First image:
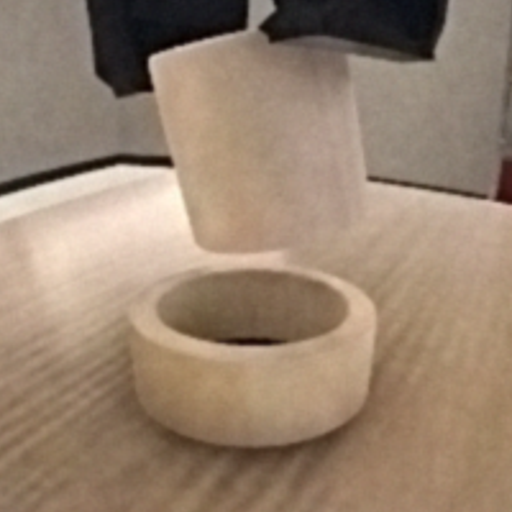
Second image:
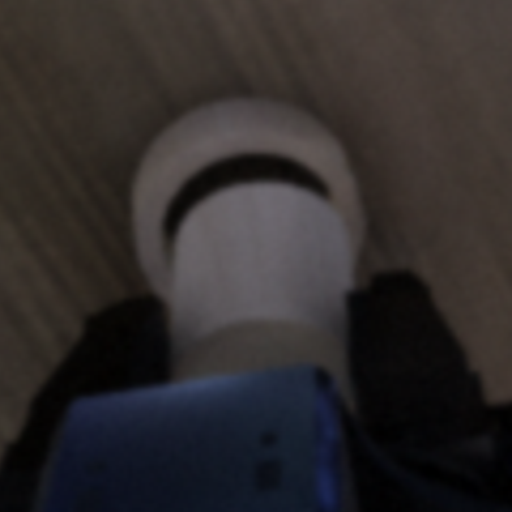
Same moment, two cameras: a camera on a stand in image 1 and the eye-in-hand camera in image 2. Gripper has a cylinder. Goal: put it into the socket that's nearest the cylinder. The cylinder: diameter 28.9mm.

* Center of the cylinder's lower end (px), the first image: (281, 217)
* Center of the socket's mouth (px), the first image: (252, 300)
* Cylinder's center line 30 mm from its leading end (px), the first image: (243, 34)
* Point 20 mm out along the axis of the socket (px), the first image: (256, 180)
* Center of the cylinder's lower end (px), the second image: (262, 246)
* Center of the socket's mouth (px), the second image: (252, 235)
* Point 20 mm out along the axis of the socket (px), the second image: (265, 293)
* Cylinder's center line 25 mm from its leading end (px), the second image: (266, 357)
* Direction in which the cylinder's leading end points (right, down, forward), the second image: [-0.13, -0.63, 0.77]
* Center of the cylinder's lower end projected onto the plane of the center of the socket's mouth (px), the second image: (254, 209)
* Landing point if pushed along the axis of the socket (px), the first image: (278, 294)

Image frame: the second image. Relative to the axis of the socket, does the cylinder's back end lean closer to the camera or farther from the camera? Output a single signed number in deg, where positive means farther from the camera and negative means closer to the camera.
12

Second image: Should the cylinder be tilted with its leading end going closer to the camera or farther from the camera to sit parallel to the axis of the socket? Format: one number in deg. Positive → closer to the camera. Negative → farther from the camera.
-12

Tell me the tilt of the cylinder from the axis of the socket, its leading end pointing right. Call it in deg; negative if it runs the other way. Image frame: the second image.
8

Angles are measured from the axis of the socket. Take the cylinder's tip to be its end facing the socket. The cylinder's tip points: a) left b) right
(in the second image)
b

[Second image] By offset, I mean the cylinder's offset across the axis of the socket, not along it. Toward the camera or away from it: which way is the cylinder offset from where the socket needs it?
Toward

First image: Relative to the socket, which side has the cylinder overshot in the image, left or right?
Right
